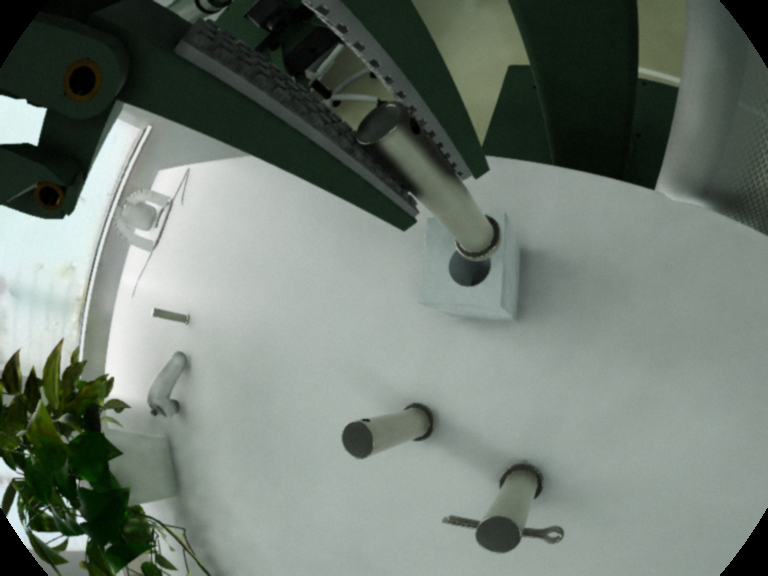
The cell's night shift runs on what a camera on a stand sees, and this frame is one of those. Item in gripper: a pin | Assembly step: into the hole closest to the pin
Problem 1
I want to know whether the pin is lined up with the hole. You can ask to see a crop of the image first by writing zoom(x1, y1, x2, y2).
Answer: zoom(380, 130, 610, 360)
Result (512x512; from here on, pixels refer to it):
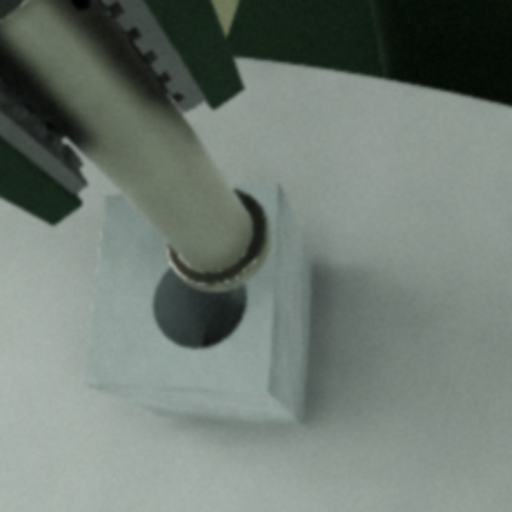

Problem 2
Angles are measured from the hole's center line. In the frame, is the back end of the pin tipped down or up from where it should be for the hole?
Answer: up

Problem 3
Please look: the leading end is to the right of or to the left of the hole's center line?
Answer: Right

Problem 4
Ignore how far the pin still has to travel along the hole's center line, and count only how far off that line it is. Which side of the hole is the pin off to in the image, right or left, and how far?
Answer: Right, 14 mm

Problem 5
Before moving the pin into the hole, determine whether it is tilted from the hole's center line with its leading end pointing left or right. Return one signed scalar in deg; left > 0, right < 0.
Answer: -2.8
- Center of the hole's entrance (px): [199, 300]
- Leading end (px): [221, 243]
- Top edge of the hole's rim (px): [194, 254]
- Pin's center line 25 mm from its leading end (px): [162, 167]
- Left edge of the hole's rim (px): [153, 308]
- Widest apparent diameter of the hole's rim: 98 px
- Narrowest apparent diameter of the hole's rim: 89 px
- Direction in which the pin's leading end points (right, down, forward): [0.58, 0.29, 0.76]
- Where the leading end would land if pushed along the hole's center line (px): [260, 298]
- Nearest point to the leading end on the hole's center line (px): [146, 248]
